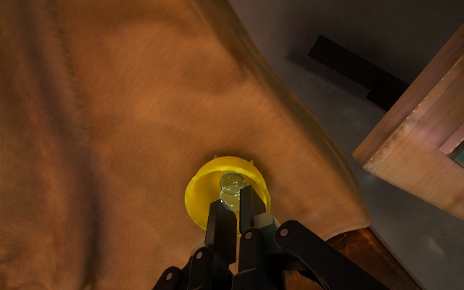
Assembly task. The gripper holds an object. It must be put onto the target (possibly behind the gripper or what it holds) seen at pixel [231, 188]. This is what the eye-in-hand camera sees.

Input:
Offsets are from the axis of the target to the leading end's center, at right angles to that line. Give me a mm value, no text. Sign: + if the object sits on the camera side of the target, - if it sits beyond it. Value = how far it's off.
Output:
9.4

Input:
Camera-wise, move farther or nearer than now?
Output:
Farther

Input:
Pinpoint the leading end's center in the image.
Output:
[234, 195]

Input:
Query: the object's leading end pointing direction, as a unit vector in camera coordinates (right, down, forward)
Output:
[0.08, -0.46, 0.88]

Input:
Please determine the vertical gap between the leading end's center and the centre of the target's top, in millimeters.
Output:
21.3 mm

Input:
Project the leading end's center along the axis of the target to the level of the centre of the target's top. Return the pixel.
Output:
[236, 178]

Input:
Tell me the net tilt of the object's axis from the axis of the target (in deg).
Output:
3°
